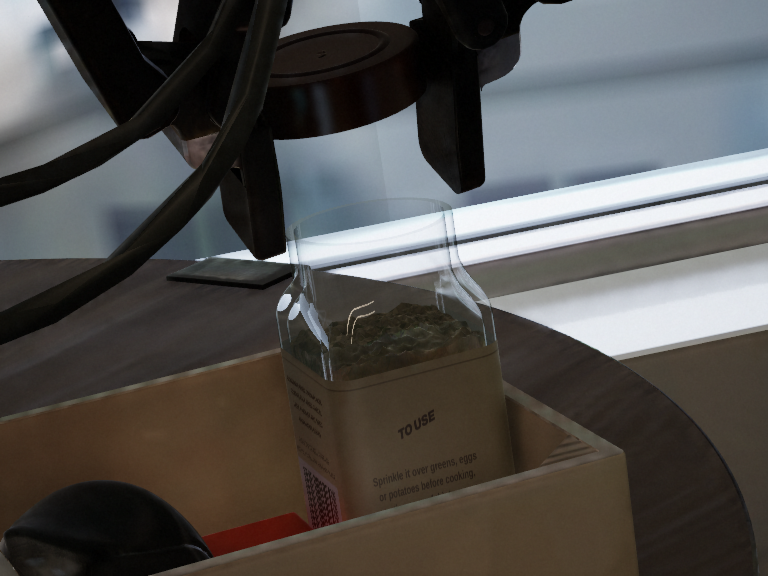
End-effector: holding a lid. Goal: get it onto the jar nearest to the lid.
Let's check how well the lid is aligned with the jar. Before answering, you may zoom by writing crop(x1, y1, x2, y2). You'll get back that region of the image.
crop(120, 0, 510, 390)
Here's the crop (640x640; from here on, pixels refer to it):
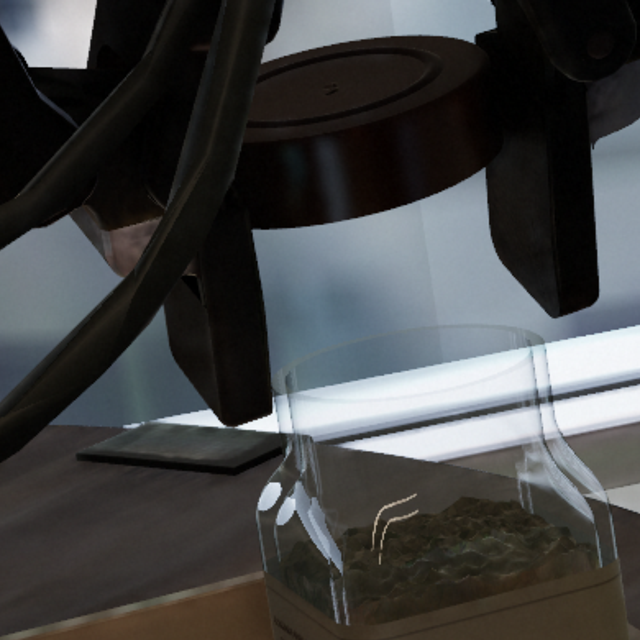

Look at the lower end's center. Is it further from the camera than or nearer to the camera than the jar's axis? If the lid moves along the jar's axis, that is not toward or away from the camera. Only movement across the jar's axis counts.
further

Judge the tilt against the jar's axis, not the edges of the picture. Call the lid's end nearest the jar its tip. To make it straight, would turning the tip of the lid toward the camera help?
Yes

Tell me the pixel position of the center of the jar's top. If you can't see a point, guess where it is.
x=408, y=362

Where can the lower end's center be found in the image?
x=347, y=171

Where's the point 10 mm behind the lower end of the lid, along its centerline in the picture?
x=332, y=103

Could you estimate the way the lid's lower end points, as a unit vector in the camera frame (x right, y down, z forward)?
[0.20, 0.91, 0.36]

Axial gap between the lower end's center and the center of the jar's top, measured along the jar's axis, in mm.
27.2 mm

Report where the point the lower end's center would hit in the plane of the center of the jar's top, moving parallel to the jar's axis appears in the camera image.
x=375, y=360

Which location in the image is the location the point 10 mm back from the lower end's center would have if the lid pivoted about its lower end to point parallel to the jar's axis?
x=336, y=100
